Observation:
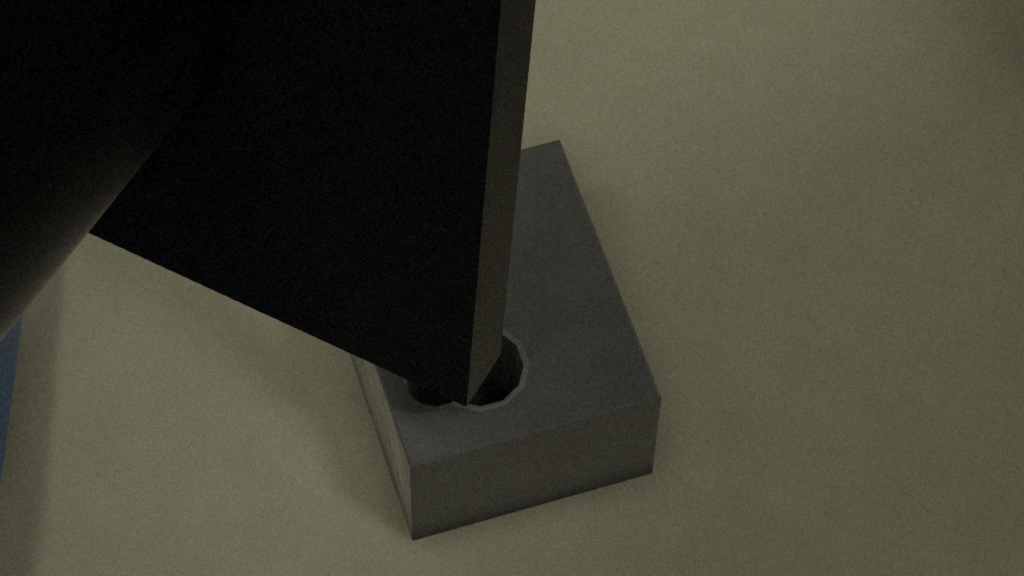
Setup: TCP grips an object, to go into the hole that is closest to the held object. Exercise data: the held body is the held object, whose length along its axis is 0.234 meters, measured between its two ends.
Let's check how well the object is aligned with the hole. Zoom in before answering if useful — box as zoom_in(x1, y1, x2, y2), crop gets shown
zoom_in(230, 260, 500, 530)
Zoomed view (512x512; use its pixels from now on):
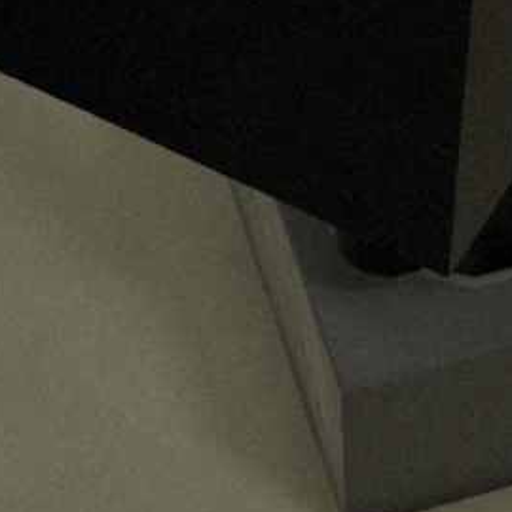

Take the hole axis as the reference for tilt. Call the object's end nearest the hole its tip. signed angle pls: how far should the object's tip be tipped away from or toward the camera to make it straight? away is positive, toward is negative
+4.2°

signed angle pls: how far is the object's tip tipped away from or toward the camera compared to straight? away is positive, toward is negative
-4.2°

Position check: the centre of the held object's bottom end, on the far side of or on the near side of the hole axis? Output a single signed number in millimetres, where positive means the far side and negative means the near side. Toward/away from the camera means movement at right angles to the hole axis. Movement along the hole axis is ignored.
-6

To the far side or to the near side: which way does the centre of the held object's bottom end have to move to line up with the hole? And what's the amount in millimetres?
far side, 6 mm

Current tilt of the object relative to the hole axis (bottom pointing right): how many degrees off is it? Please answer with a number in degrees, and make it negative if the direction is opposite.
-1.1

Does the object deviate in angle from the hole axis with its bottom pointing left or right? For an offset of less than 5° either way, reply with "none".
none

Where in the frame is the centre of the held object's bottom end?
[388, 229]

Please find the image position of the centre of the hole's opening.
[471, 202]

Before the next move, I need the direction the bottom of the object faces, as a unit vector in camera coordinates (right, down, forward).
[-0.03, 0.57, 0.82]

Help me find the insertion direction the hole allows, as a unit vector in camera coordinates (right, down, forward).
[-0.01, 0.51, 0.86]

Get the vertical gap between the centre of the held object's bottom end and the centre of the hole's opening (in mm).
6 mm

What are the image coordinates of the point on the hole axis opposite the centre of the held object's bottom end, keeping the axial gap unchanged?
[471, 164]

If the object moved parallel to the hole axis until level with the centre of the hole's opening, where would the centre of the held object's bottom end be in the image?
[389, 266]

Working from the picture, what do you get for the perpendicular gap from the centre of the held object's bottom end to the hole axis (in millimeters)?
9 mm
